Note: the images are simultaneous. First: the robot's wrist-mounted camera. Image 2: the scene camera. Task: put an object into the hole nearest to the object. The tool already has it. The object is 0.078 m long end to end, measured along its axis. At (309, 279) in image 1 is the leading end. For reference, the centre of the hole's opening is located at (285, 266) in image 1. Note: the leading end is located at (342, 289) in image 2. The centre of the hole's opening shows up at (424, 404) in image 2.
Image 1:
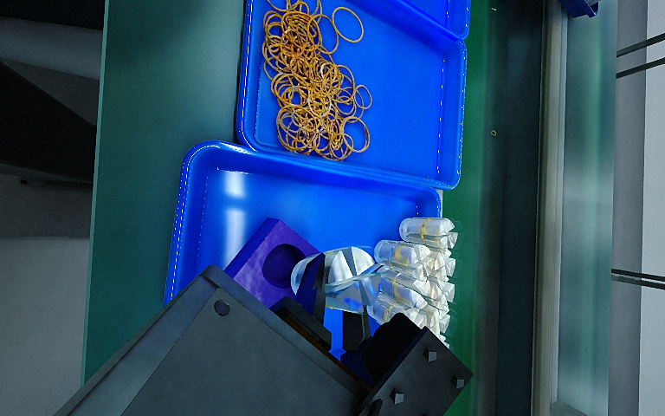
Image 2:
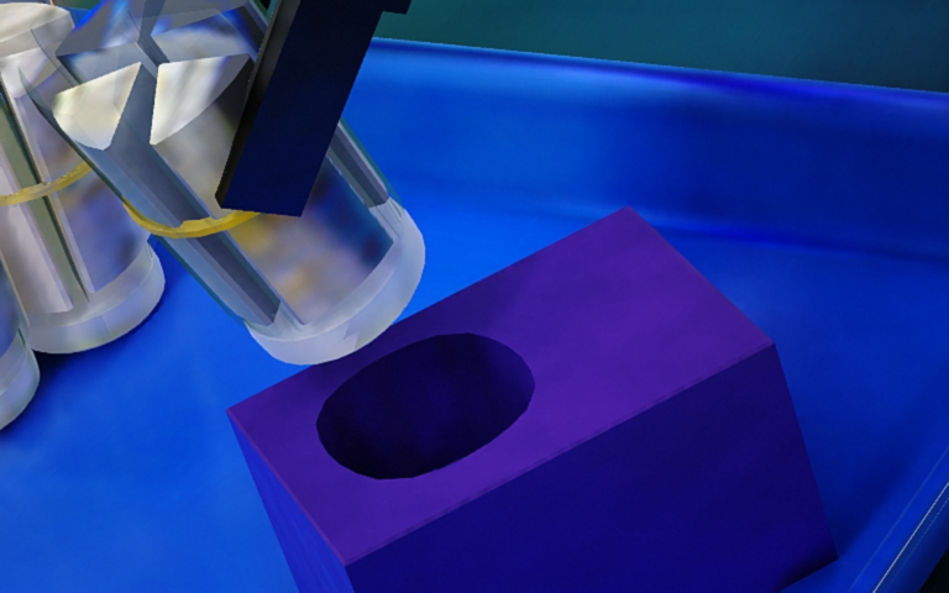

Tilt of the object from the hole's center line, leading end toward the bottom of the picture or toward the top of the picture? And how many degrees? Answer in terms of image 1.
15° down

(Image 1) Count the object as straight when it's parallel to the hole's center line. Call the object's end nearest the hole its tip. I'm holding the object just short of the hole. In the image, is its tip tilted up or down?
Down

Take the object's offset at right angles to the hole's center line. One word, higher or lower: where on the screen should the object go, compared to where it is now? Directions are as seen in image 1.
higher

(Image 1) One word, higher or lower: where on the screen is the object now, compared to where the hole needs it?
lower

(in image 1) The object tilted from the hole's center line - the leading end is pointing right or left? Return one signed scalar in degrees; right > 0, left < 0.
-6

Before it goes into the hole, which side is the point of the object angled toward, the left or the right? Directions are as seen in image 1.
It's angled toward the left.
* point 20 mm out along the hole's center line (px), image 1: (291, 271)
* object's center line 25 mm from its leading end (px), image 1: (323, 278)
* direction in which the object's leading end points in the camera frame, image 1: [-0.54, 0.25, 0.80]
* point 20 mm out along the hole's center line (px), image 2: (393, 319)
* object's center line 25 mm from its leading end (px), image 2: (274, 206)
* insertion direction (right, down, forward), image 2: [0.28, 0.79, 0.55]
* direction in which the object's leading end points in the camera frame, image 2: [0.47, 0.60, 0.65]
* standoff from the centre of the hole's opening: 18.7 mm
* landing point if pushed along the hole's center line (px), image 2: (371, 367)
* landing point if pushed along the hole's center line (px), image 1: (301, 273)

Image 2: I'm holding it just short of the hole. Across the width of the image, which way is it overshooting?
To the left.

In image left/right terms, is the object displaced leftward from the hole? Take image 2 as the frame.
Yes

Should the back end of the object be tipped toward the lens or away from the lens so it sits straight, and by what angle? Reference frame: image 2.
Away from the lens, 8°

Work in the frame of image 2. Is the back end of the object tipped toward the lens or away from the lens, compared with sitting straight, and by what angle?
Toward the lens, 8°
